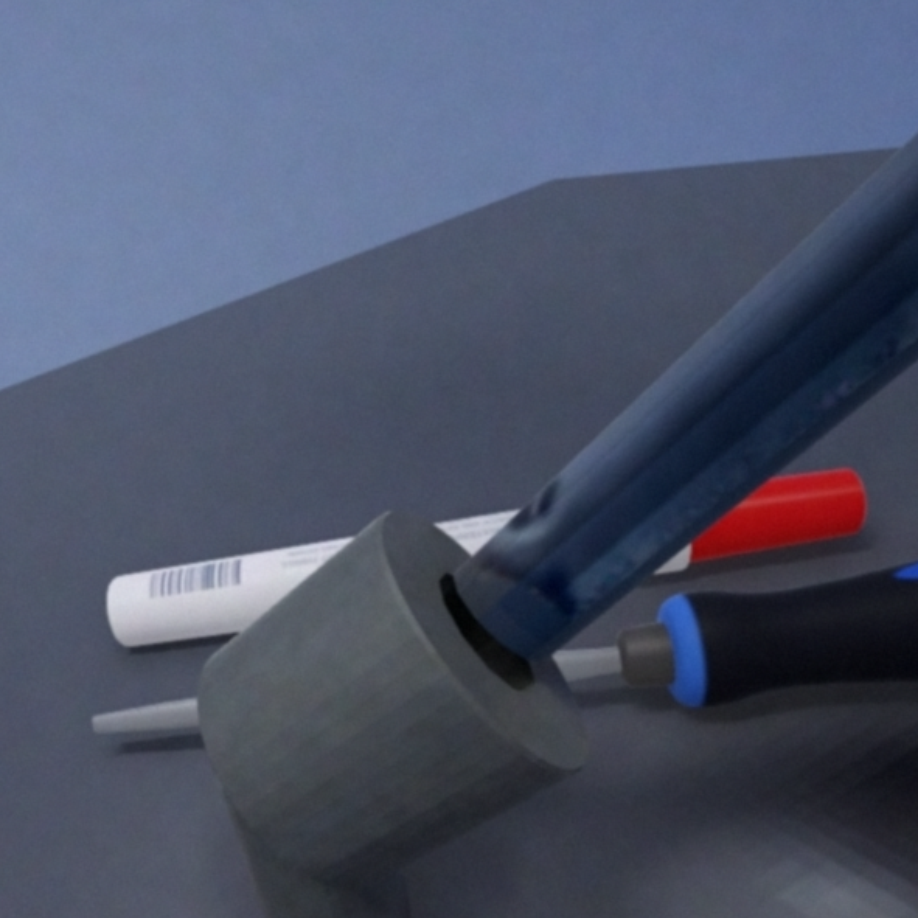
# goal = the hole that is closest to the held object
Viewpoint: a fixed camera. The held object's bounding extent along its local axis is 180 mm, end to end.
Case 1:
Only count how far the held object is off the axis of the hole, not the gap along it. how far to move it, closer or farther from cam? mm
closer, 5 mm
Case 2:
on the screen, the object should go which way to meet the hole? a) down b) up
a
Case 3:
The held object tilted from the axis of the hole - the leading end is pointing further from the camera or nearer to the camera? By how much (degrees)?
4° further
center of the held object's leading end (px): (500, 613)
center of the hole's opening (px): (487, 631)
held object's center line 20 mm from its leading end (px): (648, 483)
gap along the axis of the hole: 1 mm
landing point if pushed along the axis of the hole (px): (493, 618)
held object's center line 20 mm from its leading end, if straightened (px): (665, 499)
